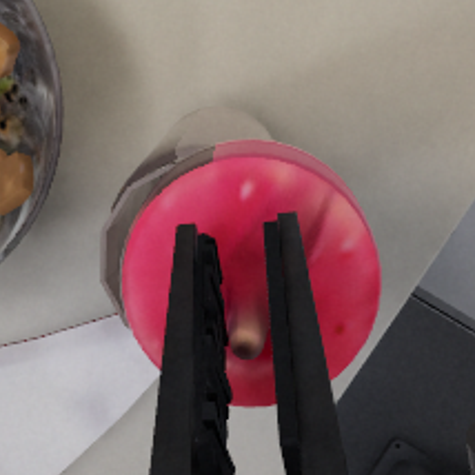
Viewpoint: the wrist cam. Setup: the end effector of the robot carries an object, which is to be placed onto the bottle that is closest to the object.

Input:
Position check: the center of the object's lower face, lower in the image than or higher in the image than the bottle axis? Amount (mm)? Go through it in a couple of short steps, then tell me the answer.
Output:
Leading end at [250, 261], bottle at [198, 261]
Gap along the axis ≈ 14.0 mm
Pushed straight on, it lands at [251, 250]
Its miss has a component of 11.1 px up in the image
Scale that way ≈ 3.62 px/mm
Offset = 11.1 / 3.62 = 3.1 mm
Final answer: 3.1 mm higher
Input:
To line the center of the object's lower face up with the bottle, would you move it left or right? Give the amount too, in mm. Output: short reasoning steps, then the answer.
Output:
Leading end at [250, 261], bottle at [198, 261]
Gap along the axis ≈ 14.0 mm
Pushed straight on, it lands at [251, 250]
Its miss has a component of 52.4 px right
Scale that way ≈ 3.69 px/mm
Offset = 52.4 / 3.69 = 14.2 mm
Final answer: 14.2 mm left
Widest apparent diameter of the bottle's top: 200 px
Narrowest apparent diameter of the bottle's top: 194 px
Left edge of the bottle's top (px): [98, 260]
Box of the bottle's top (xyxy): [99, 161, 298, 356]
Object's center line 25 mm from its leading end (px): [247, 286]
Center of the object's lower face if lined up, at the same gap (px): [194, 272]
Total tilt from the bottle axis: 2 degrees
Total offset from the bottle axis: 14.5 mm
